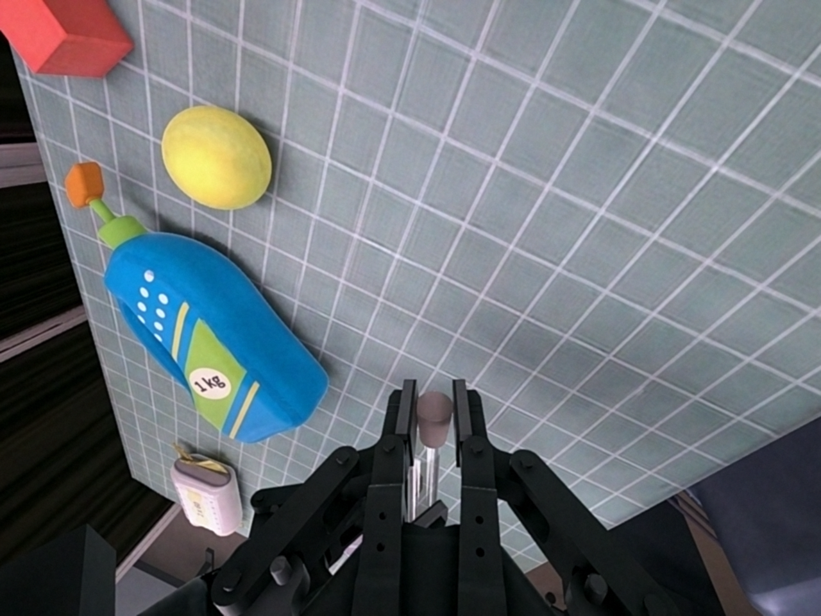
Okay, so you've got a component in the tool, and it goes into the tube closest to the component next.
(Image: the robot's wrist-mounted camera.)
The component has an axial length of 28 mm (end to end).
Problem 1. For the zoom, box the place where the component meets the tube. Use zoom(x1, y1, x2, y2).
zoom(370, 370, 470, 470)
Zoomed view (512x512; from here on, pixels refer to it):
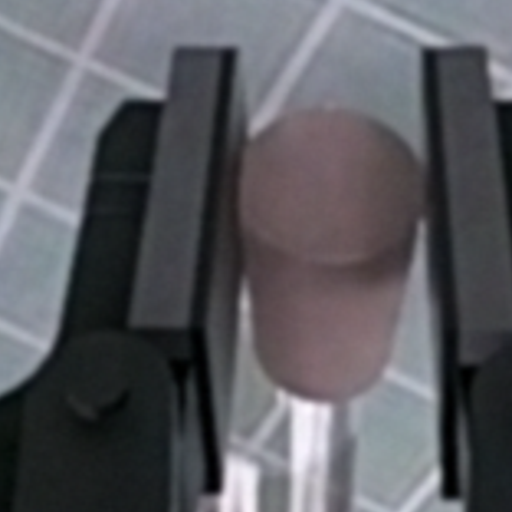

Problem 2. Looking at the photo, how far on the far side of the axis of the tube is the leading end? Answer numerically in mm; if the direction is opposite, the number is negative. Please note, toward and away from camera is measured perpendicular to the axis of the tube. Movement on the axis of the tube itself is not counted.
3

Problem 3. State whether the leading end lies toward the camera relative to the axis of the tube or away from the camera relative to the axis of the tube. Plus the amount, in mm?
Away, 3 mm

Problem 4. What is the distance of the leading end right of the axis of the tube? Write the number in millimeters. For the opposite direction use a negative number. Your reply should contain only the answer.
5

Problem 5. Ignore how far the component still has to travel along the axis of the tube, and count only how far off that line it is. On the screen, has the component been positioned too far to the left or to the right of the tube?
It has been positioned too far to the right.
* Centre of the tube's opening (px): (277, 390)
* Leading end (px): (322, 343)
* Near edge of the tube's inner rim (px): (273, 460)
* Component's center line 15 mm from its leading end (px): (326, 257)
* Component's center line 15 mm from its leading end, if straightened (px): (326, 251)
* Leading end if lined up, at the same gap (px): (278, 362)
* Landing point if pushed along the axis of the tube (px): (320, 371)
